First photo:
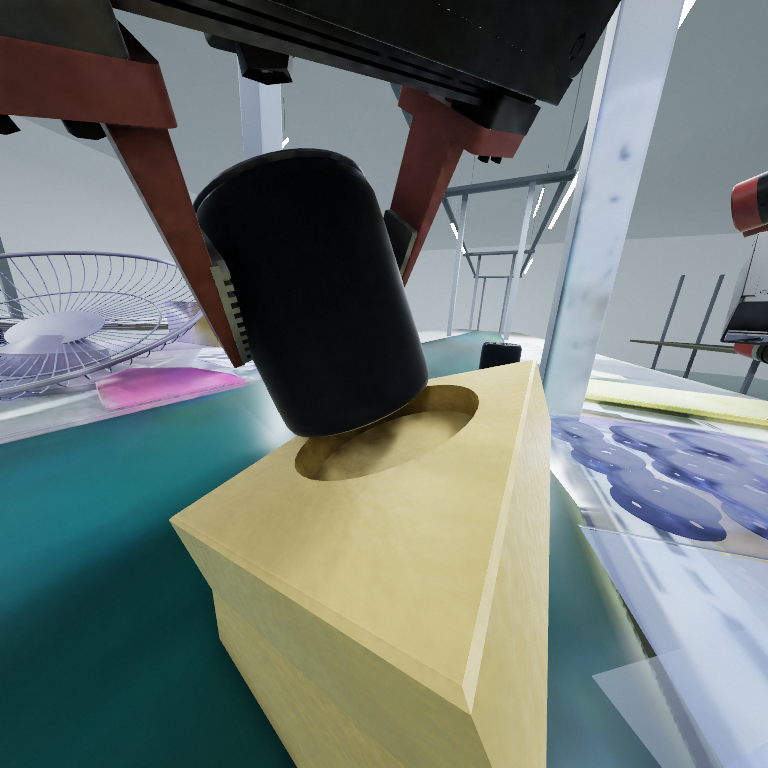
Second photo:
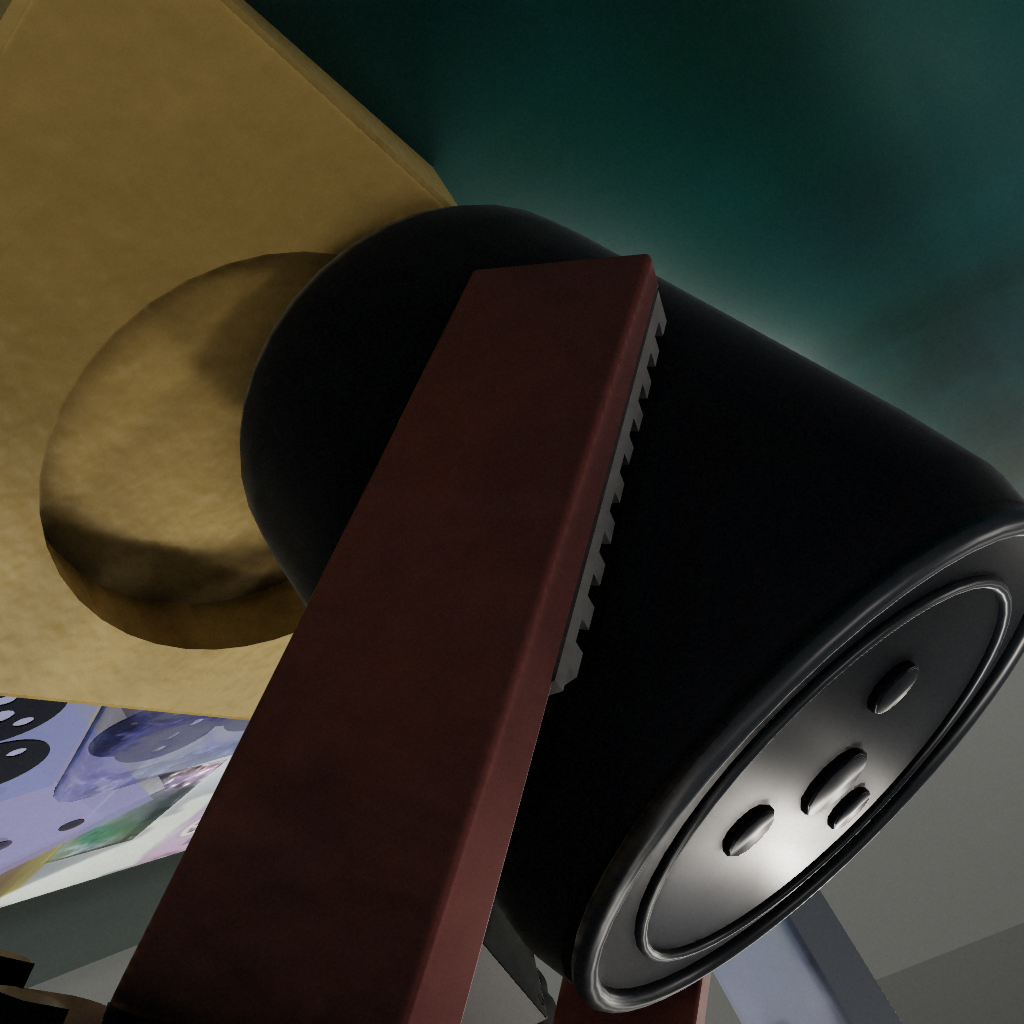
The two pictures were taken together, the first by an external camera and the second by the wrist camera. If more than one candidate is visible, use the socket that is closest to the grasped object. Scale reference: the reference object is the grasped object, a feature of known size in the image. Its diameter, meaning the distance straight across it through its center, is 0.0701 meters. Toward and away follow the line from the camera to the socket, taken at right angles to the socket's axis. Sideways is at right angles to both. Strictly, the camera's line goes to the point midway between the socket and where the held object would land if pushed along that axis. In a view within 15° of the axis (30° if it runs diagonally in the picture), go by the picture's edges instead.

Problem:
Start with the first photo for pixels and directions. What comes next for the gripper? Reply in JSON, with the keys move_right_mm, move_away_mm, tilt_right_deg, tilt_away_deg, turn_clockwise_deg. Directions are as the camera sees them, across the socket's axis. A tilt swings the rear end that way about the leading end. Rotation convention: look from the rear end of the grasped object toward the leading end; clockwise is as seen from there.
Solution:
{"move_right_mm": 6.2, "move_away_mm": -25.4, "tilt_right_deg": 0, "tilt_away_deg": 4, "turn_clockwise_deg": 0}
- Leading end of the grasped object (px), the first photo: (361, 400)
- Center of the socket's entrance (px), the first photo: (384, 420)
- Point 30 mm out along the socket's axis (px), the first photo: (356, 347)
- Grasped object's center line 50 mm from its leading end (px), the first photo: (320, 297)
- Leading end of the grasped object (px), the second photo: (436, 407)
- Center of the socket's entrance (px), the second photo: (287, 472)
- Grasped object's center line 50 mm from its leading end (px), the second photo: (626, 586)
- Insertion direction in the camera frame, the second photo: [-0.60, -0.52, 0.61]
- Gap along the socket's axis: 5 mm
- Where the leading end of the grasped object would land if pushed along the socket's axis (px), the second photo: (421, 395)
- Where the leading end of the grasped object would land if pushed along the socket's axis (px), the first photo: (364, 409)

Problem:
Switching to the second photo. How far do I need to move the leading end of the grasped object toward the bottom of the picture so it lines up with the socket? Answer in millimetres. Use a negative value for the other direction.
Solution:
24

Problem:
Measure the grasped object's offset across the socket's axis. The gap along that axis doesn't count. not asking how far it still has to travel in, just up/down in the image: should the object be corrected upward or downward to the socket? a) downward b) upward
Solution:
a
